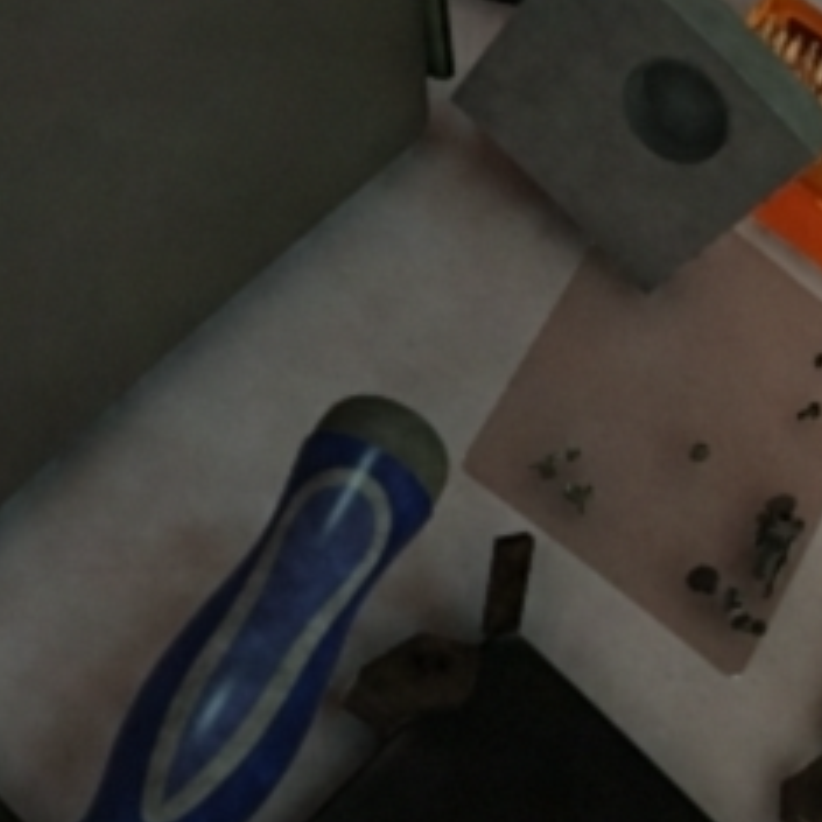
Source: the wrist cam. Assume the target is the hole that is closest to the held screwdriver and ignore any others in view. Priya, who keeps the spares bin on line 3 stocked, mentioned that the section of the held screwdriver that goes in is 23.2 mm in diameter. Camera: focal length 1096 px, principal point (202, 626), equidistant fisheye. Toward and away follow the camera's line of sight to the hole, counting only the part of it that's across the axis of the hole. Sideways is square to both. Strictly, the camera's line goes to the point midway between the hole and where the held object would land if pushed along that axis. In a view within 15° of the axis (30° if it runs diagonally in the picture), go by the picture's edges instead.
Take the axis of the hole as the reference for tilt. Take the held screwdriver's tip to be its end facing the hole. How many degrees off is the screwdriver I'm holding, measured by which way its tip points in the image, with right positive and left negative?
-12°
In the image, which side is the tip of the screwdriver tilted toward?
Left
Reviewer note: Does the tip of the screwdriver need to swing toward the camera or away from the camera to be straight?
The tip needs to swing 6° away from the camera.
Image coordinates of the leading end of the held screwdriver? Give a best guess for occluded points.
(401, 422)
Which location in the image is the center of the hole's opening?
(674, 111)
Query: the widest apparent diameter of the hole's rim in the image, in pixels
119 px
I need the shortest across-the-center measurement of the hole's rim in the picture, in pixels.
93 px
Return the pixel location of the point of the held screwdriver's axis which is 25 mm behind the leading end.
(326, 546)
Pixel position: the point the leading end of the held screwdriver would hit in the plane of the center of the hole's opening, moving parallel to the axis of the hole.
(693, 126)
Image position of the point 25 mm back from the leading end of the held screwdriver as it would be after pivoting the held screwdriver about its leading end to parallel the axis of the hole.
(306, 519)
